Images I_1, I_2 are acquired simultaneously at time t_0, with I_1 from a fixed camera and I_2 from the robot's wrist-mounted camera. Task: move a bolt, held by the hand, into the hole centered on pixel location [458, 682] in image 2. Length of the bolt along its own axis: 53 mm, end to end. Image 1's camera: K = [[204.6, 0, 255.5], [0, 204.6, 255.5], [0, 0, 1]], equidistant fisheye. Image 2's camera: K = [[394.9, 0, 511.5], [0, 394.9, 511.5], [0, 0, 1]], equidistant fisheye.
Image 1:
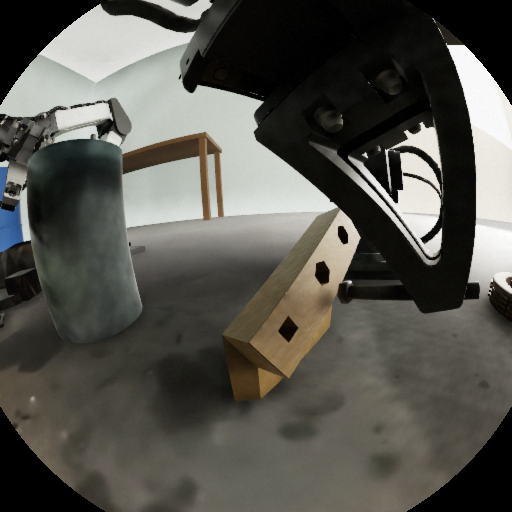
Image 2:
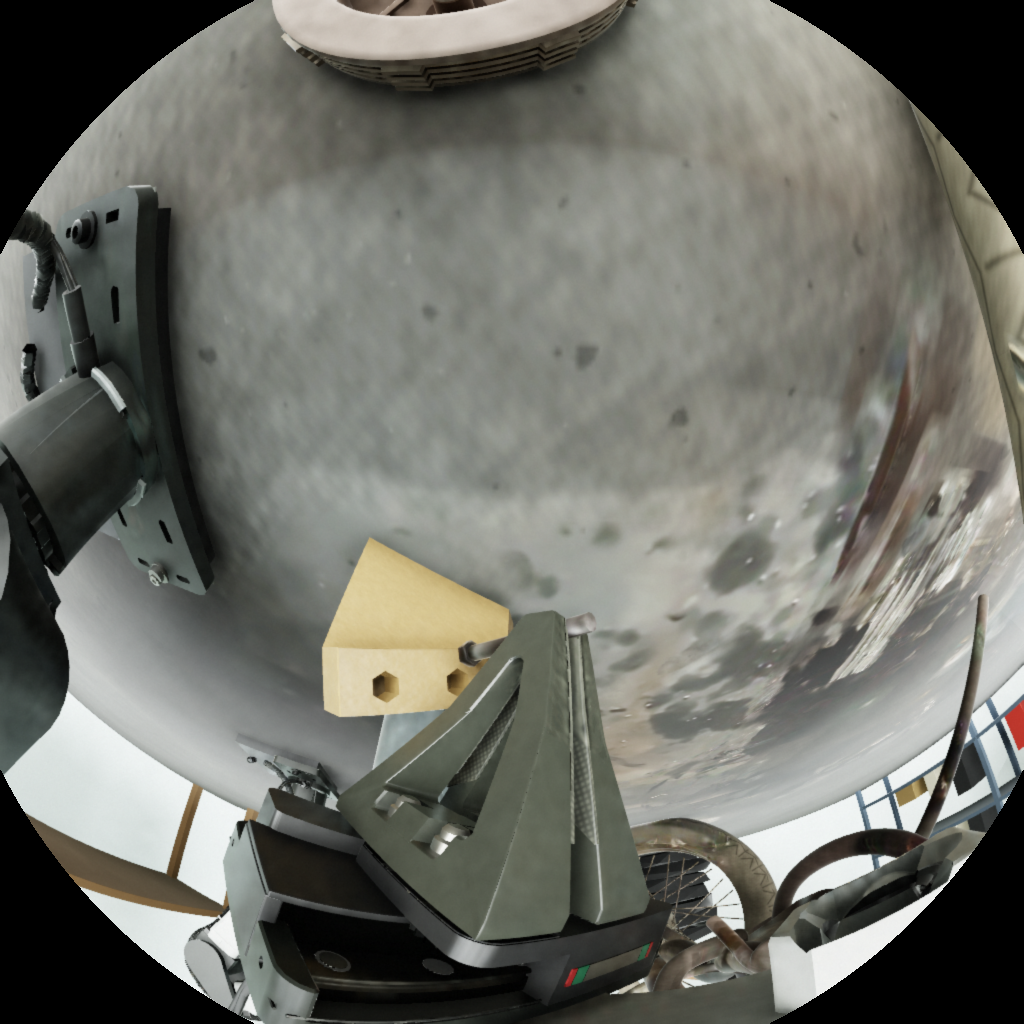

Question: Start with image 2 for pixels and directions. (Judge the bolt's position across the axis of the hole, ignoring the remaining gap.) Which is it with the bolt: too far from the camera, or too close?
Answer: Too far from the camera, 0.7 mm.
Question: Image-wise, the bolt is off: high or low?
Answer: High
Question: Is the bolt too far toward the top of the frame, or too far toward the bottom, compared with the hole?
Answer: Too far toward the top
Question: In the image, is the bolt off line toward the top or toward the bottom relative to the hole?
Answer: Toward the top
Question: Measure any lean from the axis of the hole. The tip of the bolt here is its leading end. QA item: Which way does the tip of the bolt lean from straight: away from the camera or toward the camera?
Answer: The tip leans 2° toward the camera.
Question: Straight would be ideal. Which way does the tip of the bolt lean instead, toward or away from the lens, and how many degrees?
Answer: Toward the lens, 2°
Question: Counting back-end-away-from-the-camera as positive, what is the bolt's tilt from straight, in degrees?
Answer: 2 degrees
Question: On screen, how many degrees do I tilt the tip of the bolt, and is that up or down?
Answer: 7°, up
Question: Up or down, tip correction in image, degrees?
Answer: Up 7°
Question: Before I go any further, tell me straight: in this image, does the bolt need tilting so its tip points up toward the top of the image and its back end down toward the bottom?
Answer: Yes
